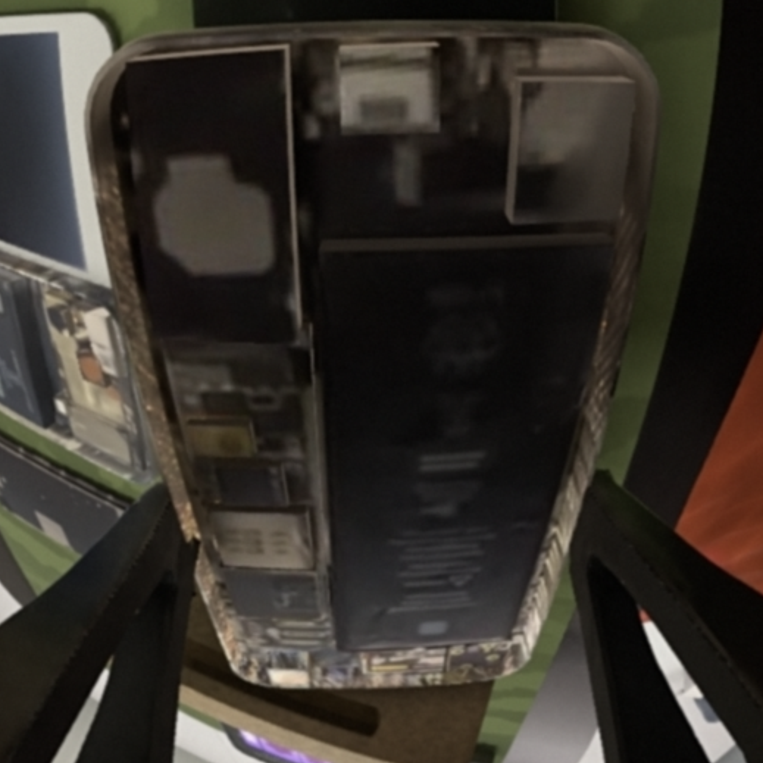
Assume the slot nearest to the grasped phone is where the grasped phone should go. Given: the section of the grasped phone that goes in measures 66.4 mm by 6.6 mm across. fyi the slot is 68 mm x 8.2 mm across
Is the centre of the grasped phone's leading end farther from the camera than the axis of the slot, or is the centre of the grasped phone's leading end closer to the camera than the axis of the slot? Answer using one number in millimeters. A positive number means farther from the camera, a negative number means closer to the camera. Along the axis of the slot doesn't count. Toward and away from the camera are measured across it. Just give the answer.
-7

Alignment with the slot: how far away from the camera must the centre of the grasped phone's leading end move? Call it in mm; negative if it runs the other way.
7

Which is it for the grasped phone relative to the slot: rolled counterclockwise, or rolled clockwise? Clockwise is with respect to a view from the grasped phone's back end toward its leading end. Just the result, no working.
counterclockwise

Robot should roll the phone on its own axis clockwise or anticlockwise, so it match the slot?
clockwise

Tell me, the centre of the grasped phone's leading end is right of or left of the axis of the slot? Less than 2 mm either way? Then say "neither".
right

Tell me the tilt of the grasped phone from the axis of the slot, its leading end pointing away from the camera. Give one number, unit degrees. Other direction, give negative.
2

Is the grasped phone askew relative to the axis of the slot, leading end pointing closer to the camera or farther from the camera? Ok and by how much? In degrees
farther, 2°

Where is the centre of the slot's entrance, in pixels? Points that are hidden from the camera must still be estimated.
(244, 677)

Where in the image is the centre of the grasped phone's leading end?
(381, 678)

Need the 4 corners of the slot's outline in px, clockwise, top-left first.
(139, 613), (386, 709), (374, 738), (122, 634)

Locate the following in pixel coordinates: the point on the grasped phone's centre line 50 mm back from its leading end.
(380, 565)

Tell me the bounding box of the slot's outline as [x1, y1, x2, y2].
[122, 613, 386, 738]

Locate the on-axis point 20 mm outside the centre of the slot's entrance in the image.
(229, 638)

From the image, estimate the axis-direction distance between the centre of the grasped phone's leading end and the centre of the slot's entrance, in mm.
2 mm

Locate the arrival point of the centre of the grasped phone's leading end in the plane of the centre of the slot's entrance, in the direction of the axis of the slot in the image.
(381, 682)
